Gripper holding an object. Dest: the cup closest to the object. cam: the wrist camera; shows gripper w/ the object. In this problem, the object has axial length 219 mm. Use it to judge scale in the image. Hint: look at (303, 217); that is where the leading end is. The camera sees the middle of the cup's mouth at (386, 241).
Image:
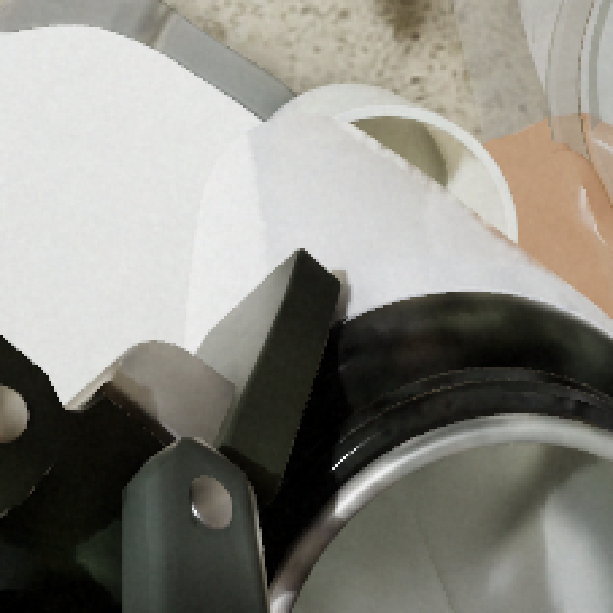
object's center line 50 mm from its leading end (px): (321, 256)
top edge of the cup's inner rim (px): (386, 115)
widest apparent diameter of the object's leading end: 210 px
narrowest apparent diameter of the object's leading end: 203 px
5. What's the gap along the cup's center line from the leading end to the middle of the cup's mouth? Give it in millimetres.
Can't tell exactly at this size: roughly 0 to 27 mm. A closer look would help.
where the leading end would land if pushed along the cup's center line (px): (302, 215)
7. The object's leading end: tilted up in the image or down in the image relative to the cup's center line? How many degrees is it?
0 degrees
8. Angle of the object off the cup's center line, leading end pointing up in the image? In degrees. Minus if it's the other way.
0
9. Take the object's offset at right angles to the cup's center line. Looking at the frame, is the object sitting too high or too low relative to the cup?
Too high
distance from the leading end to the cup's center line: 30.2 mm
